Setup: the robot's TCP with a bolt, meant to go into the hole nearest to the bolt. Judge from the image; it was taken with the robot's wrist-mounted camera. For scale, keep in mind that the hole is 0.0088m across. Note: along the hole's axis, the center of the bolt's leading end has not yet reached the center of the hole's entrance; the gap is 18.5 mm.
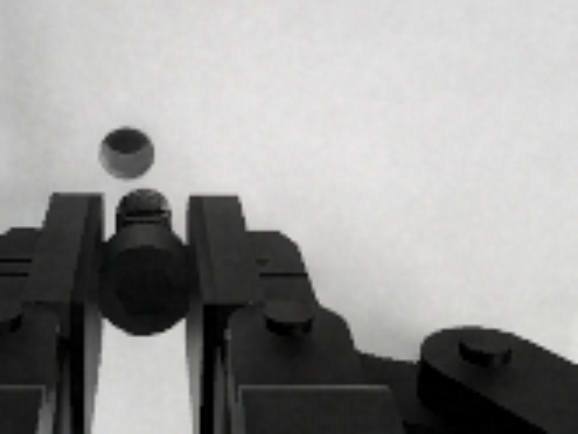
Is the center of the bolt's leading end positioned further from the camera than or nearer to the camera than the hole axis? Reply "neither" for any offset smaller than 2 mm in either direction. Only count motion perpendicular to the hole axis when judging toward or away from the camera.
further
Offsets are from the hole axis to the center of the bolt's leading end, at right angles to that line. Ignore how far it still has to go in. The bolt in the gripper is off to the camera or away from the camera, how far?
Away from the camera, 3.2 mm.
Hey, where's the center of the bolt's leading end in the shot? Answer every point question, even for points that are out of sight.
(143, 213)
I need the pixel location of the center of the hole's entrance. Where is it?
(126, 154)
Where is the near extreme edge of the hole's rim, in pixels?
(125, 128)
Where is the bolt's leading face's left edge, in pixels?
(116, 213)
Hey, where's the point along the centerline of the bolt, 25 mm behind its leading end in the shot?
(144, 281)
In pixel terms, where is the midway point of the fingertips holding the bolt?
(144, 282)
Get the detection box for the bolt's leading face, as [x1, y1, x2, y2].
[116, 187, 171, 238]
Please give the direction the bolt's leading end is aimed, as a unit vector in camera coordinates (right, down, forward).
[-0.06, -0.28, 0.96]
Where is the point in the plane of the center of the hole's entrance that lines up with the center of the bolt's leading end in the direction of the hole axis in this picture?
(142, 172)
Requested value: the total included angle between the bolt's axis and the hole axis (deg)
0 deg
